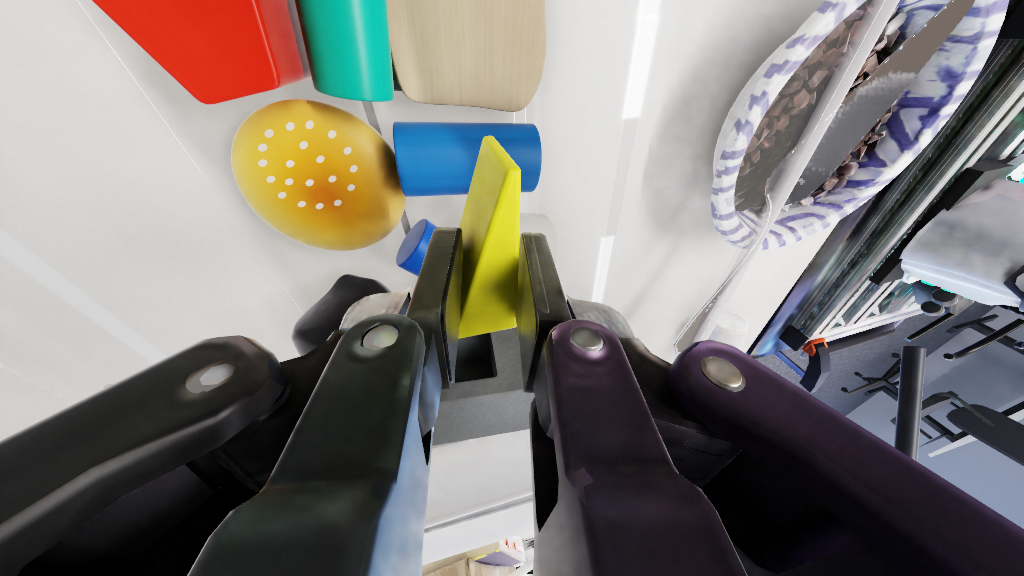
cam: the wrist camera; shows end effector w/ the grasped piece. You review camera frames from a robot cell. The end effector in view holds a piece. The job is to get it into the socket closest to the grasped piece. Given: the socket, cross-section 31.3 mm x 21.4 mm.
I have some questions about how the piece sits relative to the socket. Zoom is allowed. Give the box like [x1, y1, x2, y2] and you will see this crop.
[140, 50, 660, 570]
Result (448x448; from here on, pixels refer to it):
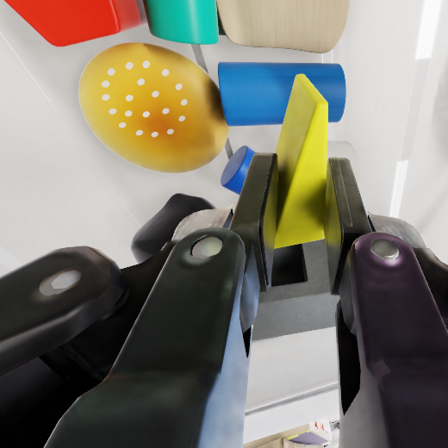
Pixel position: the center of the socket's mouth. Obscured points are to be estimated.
(285, 260)
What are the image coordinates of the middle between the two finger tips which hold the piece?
(298, 182)
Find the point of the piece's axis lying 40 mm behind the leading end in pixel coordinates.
(278, 114)
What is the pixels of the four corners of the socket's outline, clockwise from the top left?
(265, 242), (301, 237), (308, 281), (266, 287)
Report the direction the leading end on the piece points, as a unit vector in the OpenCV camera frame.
[0.01, 0.77, 0.64]
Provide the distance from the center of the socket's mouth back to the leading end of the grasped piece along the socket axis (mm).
48.2 mm
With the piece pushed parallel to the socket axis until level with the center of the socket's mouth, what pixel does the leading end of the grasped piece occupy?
(296, 288)
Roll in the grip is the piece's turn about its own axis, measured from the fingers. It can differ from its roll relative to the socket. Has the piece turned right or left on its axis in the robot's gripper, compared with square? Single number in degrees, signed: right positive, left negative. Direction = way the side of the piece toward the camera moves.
+11
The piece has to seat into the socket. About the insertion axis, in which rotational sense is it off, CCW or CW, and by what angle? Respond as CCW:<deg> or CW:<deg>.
CCW:4
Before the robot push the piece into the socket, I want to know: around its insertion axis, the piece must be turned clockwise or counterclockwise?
Clockwise
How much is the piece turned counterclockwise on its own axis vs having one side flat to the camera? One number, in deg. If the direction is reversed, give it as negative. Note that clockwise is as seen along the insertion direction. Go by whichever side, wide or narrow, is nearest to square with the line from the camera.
+4
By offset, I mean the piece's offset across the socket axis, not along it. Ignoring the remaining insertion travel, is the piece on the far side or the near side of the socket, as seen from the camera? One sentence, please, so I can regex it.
It is on the near side.
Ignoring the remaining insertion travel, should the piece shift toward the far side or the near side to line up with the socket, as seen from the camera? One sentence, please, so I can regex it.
It should shift toward the far side.
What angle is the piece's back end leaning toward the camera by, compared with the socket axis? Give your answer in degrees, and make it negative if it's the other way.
0
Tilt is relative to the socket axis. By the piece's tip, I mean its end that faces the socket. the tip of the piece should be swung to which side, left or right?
left
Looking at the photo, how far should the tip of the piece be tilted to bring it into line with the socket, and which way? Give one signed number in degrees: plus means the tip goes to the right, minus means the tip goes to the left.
-2°
